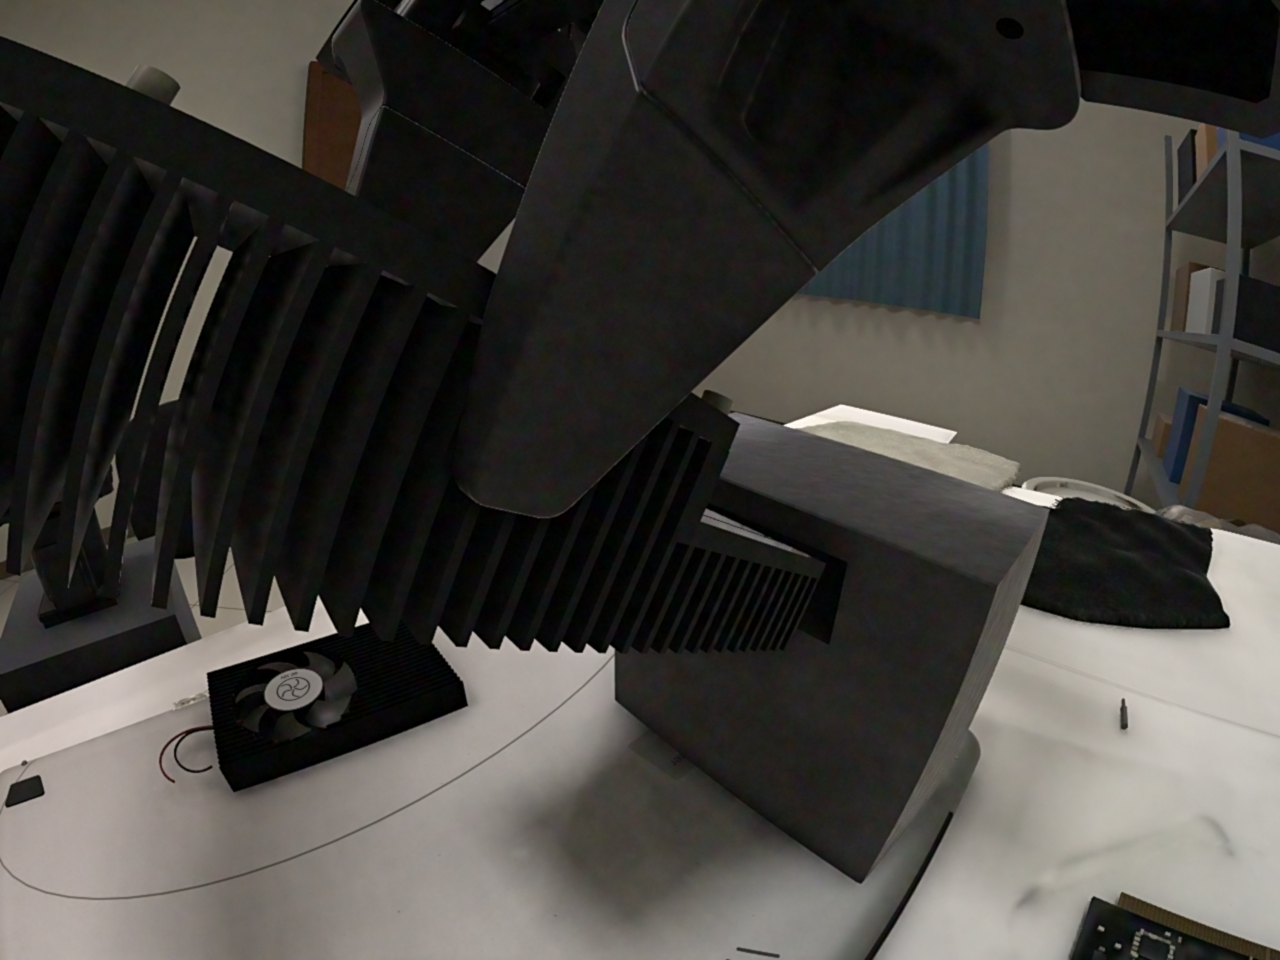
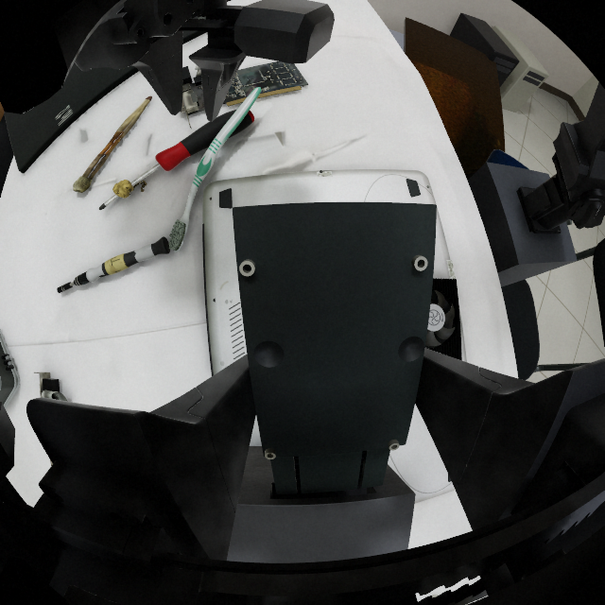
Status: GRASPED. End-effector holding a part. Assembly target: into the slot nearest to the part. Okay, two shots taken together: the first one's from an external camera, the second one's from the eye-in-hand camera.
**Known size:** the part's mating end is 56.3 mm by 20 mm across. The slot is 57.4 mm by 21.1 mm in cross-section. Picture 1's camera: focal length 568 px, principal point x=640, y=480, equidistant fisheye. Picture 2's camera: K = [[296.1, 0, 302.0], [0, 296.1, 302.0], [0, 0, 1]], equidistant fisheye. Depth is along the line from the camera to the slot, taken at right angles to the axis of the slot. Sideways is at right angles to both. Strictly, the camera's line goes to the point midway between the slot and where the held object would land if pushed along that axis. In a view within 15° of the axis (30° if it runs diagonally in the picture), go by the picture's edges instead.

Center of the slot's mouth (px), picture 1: x=738, y=557
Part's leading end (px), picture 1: x=705, y=555
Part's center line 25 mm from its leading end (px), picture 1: x=637, y=538
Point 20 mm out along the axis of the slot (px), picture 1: x=677, y=584
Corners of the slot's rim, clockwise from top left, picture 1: x=659, y=481, x=847, y=562, x=829, y=645, x=657, y=552
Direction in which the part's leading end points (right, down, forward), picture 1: [0.62, 0.24, 0.74]
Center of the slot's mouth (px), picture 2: x=322, y=489
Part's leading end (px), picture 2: x=328, y=477
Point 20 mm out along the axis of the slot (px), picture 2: x=322, y=457
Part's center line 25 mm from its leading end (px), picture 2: x=329, y=448
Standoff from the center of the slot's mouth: 8.5 mm
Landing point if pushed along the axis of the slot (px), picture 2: x=328, y=490
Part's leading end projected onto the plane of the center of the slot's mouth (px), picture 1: x=729, y=545
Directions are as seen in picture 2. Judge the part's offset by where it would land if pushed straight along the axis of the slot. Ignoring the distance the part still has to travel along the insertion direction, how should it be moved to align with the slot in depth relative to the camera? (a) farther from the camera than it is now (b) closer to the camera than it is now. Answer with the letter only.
a
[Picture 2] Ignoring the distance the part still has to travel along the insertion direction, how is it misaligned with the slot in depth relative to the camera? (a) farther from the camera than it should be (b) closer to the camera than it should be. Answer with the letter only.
b
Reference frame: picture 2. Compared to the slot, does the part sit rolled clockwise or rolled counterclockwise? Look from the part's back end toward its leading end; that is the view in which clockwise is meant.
Clockwise
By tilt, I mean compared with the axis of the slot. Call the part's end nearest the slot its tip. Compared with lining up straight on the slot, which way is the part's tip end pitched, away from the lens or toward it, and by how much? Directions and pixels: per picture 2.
Away from the lens, 28°
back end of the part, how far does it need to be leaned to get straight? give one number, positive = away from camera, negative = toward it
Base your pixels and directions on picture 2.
+28°
